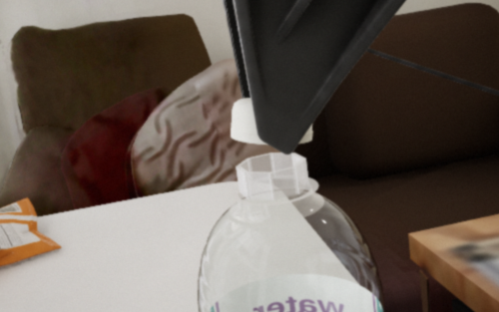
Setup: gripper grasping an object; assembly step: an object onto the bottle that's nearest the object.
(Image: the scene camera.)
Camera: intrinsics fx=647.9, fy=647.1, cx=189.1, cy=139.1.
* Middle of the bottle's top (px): (270,162)
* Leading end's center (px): (271,137)
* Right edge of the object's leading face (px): (312,138)
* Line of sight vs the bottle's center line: 73.1 deg
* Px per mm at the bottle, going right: 3.0
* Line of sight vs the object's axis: 79.8 deg
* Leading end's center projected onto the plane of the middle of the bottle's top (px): (273,151)

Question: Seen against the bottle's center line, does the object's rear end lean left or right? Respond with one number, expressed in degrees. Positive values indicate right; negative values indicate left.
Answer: 9.3

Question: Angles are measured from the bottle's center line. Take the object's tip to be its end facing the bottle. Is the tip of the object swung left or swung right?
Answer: It's swung left.

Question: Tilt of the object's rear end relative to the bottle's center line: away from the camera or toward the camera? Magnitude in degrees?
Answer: Away, 4.4 deg

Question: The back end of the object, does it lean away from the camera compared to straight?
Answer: Yes

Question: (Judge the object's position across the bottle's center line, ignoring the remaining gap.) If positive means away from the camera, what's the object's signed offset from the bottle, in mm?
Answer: +13.2 mm

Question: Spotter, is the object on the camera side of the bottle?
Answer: No
